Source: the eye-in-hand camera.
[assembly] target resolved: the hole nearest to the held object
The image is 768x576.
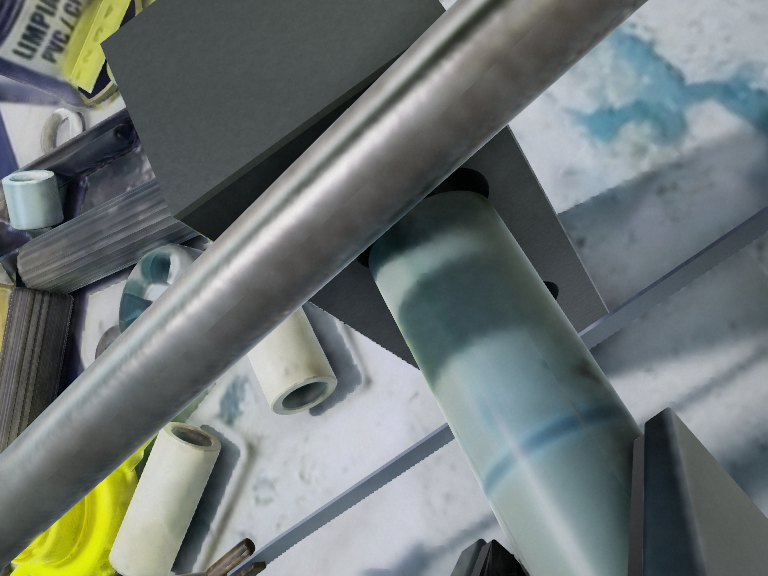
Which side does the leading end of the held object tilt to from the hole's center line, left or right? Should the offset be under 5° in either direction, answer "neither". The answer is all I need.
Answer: neither
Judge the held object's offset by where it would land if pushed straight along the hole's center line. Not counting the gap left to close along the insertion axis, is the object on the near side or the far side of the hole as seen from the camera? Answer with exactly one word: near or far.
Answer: far
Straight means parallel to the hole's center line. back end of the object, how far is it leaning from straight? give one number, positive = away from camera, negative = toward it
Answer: -6°
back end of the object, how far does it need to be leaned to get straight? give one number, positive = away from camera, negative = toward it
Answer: +6°
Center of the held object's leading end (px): x=431, y=240
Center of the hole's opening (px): x=421, y=221
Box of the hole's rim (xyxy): [353, 167, 489, 269]
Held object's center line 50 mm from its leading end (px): x=578, y=490
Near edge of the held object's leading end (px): x=409, y=203
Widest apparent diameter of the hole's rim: 153 px
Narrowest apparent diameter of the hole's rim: 76 px
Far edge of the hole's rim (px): x=439, y=251
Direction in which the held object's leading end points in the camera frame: [-0.38, -0.74, 0.55]
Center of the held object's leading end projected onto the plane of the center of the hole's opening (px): x=427, y=233
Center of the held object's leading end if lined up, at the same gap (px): x=425, y=227
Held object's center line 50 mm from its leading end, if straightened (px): x=584, y=496
